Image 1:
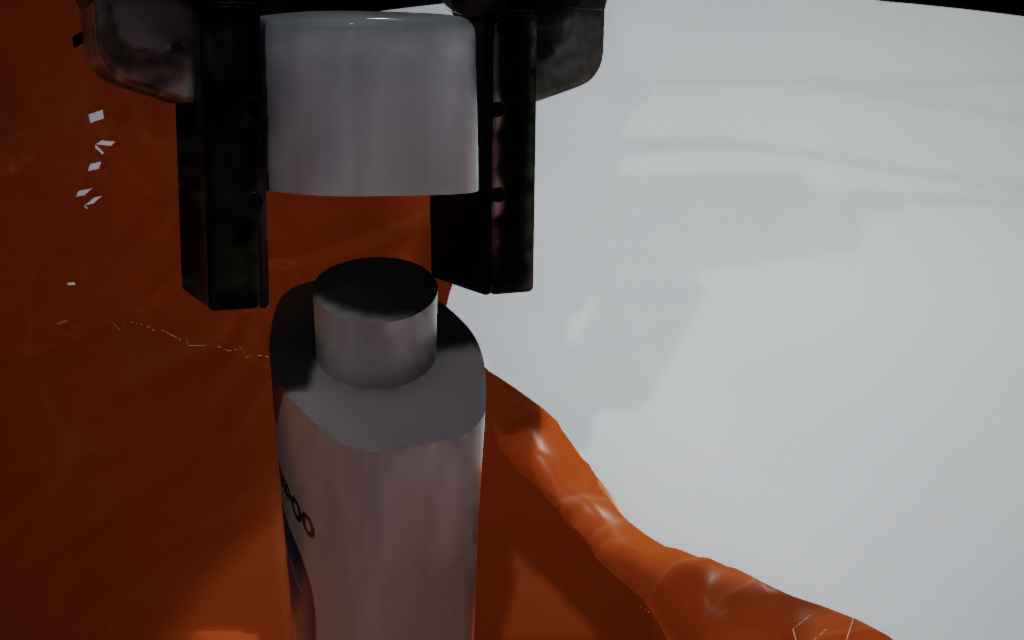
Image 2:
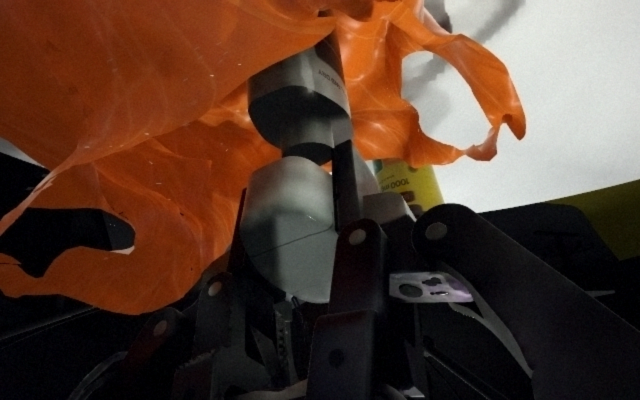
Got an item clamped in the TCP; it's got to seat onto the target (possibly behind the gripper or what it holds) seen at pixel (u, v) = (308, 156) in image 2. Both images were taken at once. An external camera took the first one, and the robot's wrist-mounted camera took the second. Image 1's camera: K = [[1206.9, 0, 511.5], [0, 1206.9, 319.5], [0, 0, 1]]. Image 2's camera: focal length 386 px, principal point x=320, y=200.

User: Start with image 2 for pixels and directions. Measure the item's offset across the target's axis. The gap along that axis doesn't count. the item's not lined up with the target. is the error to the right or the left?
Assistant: to the left
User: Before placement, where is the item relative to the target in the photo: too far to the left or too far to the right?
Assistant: It's too far to the left.
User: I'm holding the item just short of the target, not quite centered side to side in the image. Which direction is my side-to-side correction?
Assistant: Rightward.
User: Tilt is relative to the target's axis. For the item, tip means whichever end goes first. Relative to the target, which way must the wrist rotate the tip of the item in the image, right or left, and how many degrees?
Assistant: Left, 5 degrees
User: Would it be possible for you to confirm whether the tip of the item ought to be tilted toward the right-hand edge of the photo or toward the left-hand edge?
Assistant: It ought to be tilted toward the left-hand edge.
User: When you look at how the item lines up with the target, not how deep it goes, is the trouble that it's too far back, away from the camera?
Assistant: Yes
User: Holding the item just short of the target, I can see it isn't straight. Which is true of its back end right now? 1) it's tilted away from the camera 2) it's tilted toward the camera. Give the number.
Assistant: 2
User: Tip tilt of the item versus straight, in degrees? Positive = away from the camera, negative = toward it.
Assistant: +24°
